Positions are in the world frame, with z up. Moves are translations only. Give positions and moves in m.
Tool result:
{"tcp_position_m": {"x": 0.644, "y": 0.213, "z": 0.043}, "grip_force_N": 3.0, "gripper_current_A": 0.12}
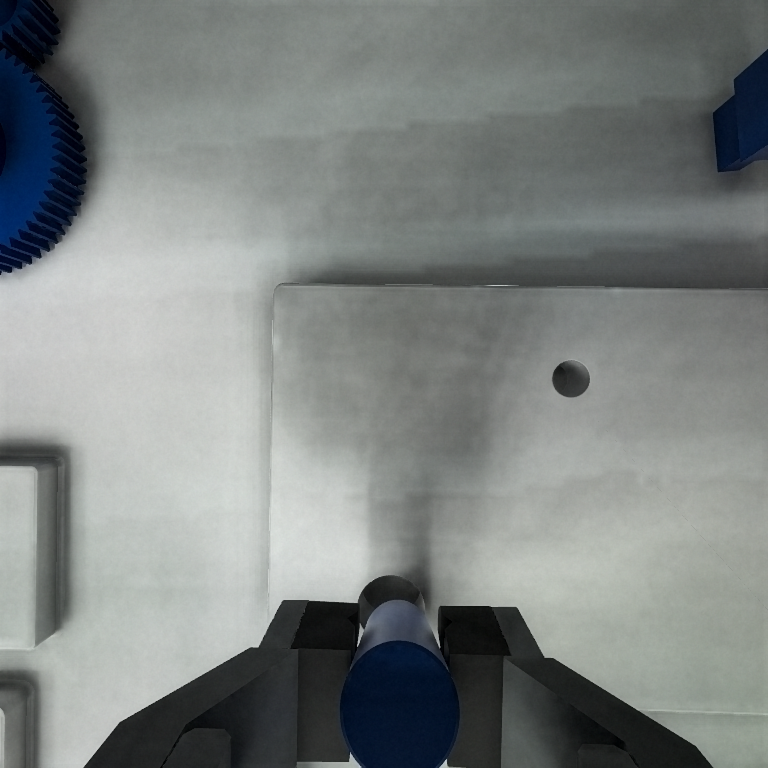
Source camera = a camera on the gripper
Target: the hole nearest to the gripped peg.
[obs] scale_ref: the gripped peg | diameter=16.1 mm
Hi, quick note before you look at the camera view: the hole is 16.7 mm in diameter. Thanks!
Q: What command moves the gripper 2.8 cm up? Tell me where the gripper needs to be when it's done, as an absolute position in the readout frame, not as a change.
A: {"x": 0.644, "y": 0.213, "z": 0.071}
